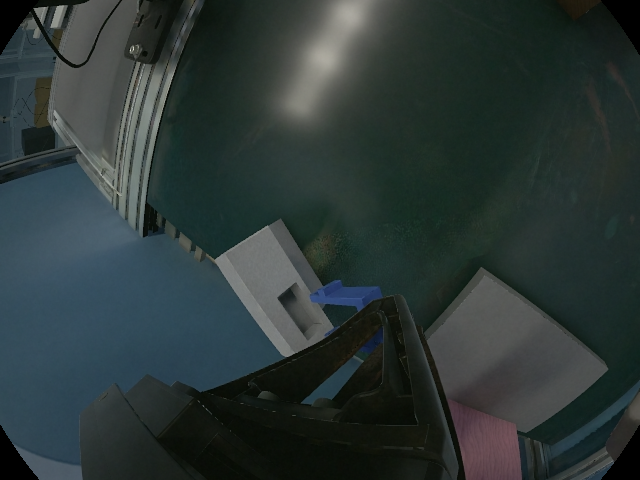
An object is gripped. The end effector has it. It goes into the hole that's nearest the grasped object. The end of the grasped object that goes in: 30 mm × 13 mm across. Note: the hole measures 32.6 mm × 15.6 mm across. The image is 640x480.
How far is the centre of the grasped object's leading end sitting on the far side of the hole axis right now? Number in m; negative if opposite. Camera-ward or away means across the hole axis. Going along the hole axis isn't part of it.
0.0109
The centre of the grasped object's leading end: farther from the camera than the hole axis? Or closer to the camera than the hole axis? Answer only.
Farther
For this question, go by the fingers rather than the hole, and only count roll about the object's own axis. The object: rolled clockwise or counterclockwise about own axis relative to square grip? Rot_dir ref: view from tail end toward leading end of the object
Clockwise
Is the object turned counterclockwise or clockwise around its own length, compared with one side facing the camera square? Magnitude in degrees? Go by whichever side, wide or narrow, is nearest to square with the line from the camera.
34 deg counterclockwise
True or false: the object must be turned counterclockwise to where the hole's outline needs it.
True
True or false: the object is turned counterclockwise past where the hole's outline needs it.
False
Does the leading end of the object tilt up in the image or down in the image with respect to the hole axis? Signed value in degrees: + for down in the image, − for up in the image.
-4
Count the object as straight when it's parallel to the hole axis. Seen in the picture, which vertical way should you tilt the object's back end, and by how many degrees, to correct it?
Up, 4°
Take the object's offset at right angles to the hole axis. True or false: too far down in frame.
True
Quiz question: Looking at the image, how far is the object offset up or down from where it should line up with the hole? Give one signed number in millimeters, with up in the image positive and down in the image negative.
-1.1 mm
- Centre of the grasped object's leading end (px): (324, 314)
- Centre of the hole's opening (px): (301, 311)
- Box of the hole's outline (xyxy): [276, 281, 324, 341]
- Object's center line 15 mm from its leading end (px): (340, 316)
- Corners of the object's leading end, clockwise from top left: (307, 295), (323, 287), (338, 331), (325, 340)
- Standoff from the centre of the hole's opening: 0.0071 m
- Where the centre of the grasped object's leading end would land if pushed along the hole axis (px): (317, 314)
